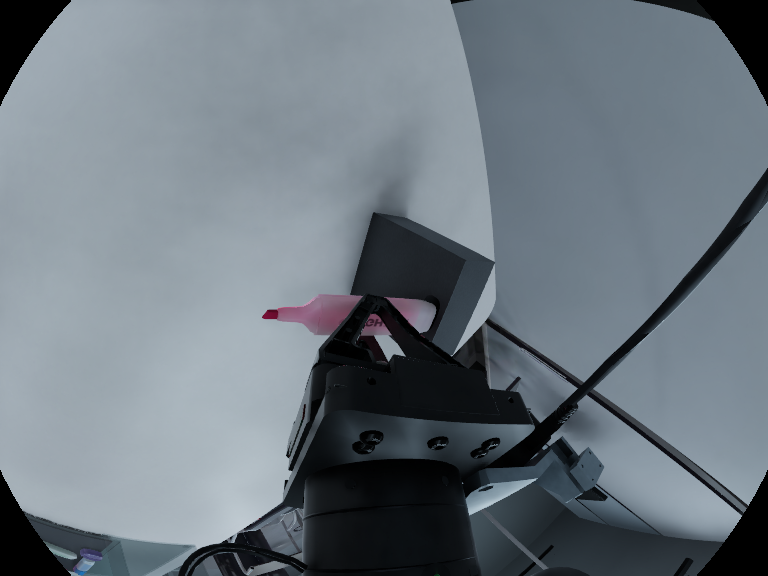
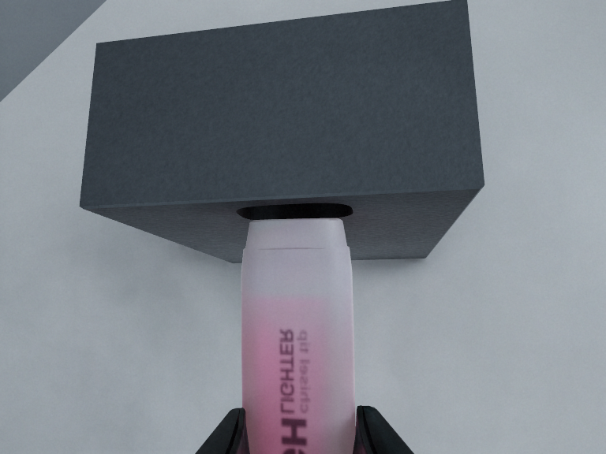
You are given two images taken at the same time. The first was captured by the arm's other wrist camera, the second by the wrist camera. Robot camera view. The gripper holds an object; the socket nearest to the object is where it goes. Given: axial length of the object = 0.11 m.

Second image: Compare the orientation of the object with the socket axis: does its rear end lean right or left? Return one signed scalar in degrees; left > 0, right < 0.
-1

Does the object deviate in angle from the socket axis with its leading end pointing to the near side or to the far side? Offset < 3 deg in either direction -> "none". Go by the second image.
near side

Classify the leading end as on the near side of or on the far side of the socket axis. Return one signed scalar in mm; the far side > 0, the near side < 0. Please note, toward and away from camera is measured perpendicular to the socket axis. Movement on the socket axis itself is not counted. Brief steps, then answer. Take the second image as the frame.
The second image: leading end at [296, 219], socket at [294, 212]
The first image: leading end at [429, 317], socket at [428, 313]
Let g be the gap along the axis, d the offset away from the second image's camera, and s the offset to the right in the second image
s ≈ 0.3 mm
In the second image it looks 1.4 mm out along the axis: 0.97 g + 0.24 d = 1.4
In the first image it looks 2.9 mm across the axis (down is positive): -0.76 d + 0.65 s = 2.9
Solving: g = 2.3 mm, d = -3.6 mm
=> -3.6
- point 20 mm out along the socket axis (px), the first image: [408, 316]
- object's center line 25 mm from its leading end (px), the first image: [399, 317]
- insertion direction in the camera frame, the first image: [0.75, -0.04, 0.66]
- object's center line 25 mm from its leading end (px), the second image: [297, 333]
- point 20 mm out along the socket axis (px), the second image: [294, 301]
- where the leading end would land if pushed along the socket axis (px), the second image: [296, 208]
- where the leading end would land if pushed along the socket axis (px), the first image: [431, 317]

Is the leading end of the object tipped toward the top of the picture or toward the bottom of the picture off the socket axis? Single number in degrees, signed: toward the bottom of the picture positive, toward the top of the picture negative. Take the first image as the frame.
8

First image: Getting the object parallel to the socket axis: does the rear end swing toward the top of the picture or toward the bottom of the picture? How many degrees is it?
8 deg down
